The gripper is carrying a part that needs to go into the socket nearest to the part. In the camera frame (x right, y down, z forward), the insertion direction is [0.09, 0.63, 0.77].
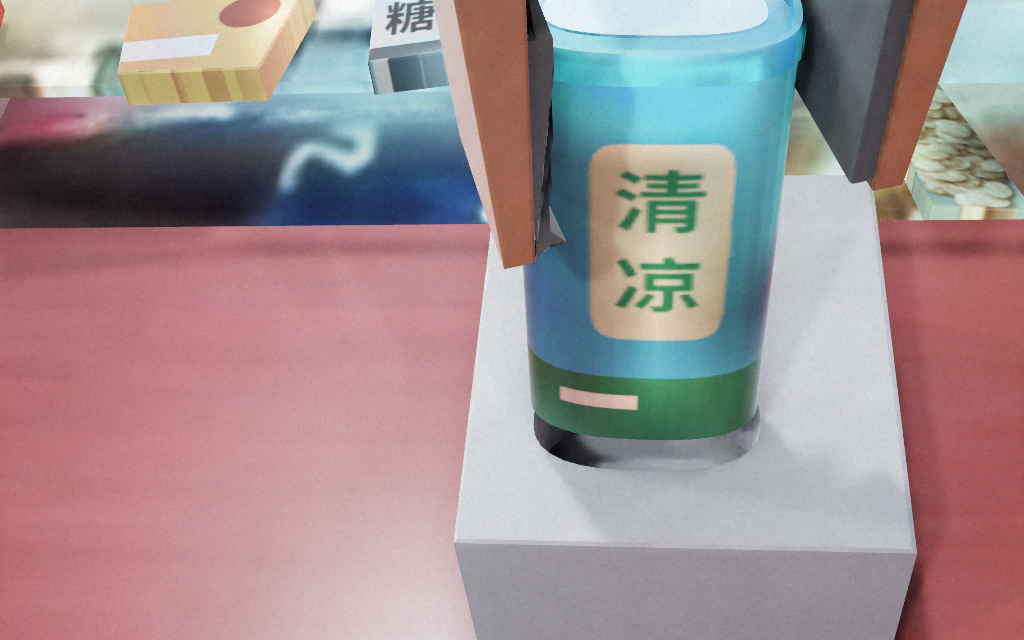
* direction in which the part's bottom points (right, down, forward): [0.05, 0.70, 0.71]
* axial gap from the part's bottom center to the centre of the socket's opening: 7.8 mm
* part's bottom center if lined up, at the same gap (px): (645, 392)
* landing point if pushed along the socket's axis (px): (643, 418)
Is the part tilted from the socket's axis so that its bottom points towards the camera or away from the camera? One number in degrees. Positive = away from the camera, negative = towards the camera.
-5
